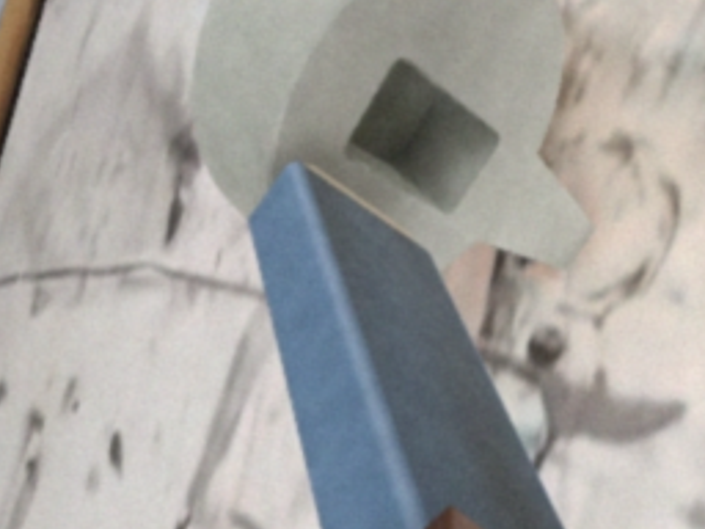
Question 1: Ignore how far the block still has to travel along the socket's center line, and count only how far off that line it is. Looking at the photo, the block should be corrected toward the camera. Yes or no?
No

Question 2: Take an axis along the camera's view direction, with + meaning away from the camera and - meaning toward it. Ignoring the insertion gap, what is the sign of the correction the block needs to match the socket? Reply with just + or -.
+

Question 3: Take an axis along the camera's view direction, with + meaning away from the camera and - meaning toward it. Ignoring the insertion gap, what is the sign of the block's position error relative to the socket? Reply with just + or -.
-

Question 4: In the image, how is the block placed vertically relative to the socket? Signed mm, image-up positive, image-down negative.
-25 mm

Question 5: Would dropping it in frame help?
No

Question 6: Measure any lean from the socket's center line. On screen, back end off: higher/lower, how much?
Lower, 12°

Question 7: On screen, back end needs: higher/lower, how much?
Higher, 12°

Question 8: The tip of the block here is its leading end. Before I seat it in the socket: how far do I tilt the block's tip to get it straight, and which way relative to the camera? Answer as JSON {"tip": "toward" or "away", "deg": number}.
{"tip": "toward", "deg": 20}

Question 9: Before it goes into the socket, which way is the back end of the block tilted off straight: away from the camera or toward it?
The back end is tilted 20° toward the camera.
